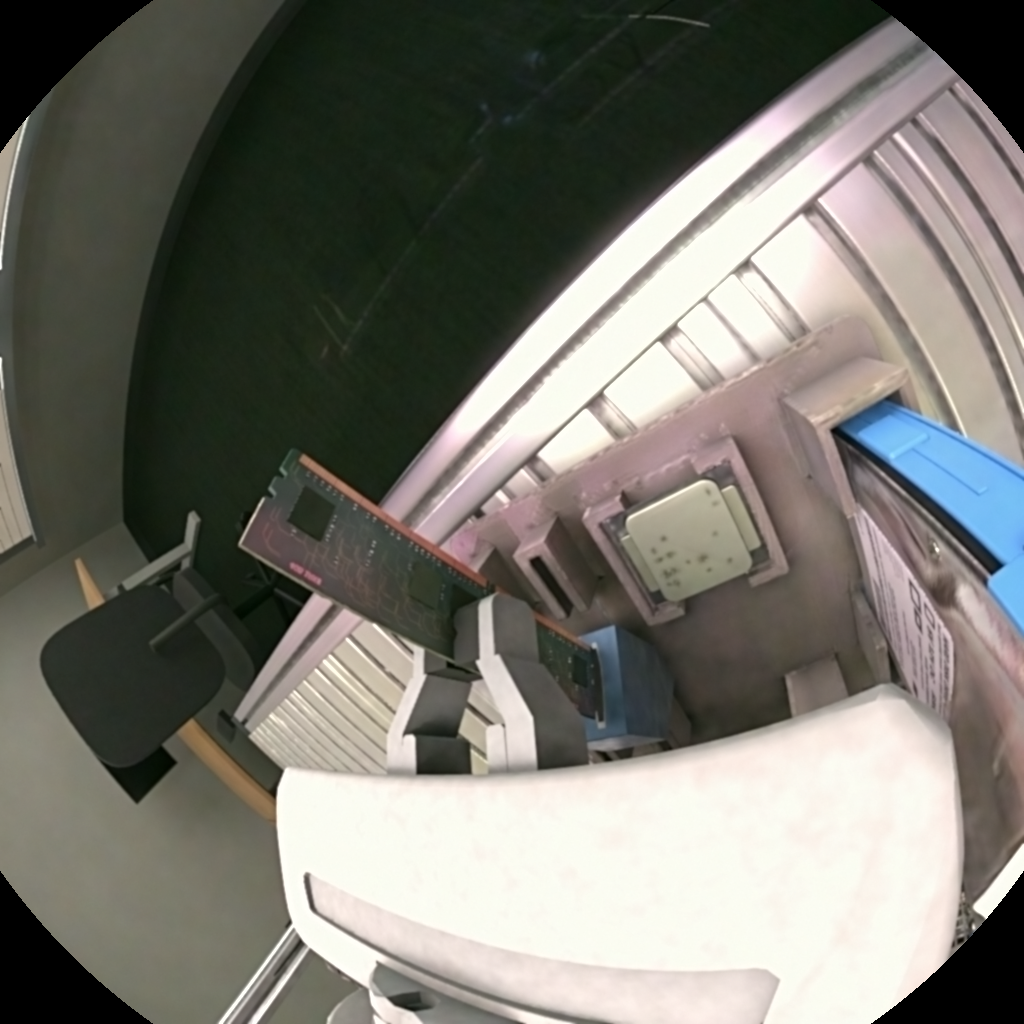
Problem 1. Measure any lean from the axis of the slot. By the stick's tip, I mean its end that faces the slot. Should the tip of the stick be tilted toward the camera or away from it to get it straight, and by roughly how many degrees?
Away from the camera, 3°
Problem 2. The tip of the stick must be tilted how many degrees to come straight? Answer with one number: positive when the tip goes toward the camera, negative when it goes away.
-3°
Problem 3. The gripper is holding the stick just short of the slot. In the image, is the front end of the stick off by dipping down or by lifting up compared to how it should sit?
down
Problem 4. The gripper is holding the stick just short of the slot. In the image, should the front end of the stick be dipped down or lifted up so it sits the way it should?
up
